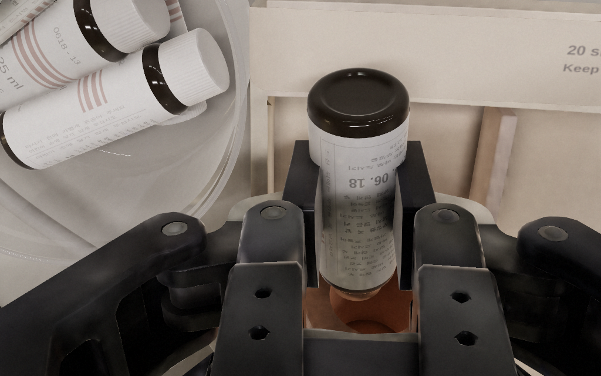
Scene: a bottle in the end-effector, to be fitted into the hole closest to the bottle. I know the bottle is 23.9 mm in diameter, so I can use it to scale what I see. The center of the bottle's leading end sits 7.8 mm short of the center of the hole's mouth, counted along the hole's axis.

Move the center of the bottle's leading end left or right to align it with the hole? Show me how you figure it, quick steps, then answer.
Leading end at (356, 279), hole at (375, 295)
Gap along the axis ≈ 7.8 mm
Pushed straight in, it lands at (354, 294)
Its miss has a component of 20.4 px left
Scale that way ≈ 3.16 px/mm
Offset = 20.4 / 3.16 = 6.5 mm
Answer: Right

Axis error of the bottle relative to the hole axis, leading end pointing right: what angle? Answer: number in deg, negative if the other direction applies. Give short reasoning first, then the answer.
Leading end at (356, 279)
50 mm back along its center line: (357, 158)
If it were straight, that would be at (369, 157)
The difference has a component of 11.4 px left
At about 3.99 px/mm, that's 11.4 / 3.99 = 2.9 mm
Its tail end leans asin(2.9 / 50) = 3° that way, so its leading end points right
Answer: 3
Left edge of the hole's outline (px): (329, 289)
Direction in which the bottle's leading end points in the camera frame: [0.06, 0.72, 0.69]
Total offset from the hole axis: 6.5 mm
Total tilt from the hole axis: 3°
